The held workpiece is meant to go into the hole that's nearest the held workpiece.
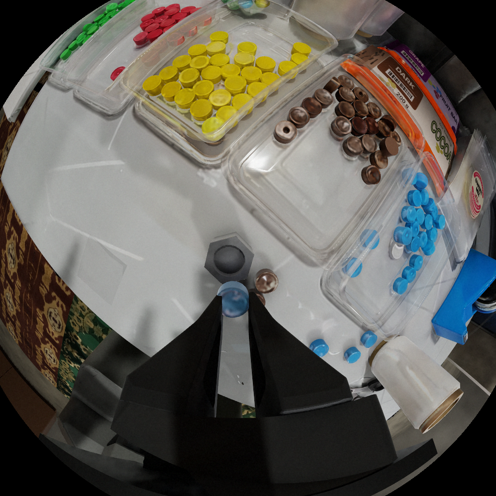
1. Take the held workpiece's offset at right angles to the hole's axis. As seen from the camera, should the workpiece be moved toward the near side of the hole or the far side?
near

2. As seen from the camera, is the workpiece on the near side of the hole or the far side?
far

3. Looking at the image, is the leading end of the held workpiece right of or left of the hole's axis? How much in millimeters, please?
right, 4.9 mm

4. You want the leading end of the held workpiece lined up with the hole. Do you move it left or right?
left
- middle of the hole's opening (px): (228, 261)
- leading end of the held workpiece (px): (233, 295)
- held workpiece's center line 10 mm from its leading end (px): (232, 302)
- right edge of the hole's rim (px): (245, 262)
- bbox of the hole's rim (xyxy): [212, 245, 245, 276]
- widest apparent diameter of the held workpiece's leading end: 31 px
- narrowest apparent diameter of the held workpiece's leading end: 28 px
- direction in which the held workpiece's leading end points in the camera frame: [-0.05, -0.19, 0.98]

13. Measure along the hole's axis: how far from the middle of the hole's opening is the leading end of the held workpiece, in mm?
Hard to tell when looking along the axis: probably 10 to 25 mm. A side view would settle it.
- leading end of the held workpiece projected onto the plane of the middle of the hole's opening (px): (233, 282)
